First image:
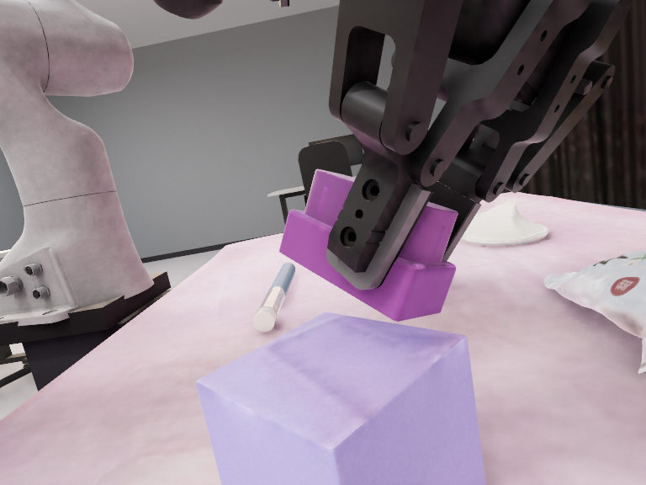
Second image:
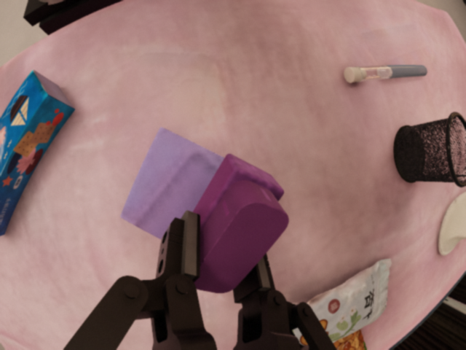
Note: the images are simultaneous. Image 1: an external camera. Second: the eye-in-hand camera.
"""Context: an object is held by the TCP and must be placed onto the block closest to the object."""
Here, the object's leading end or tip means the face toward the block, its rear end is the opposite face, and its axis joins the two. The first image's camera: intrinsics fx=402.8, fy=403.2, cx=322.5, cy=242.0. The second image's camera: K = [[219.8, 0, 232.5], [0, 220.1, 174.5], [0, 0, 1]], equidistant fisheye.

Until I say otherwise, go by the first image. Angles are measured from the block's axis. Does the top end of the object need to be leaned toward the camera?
No

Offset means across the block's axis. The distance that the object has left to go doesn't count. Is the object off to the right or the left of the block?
It's off to the right.

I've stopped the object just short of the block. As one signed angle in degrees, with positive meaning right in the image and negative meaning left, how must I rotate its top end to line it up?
-26°

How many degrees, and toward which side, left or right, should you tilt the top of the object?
26 degrees, left

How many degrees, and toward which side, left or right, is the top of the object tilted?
26 degrees, right

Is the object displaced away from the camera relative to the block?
Yes

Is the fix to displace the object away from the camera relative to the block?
No
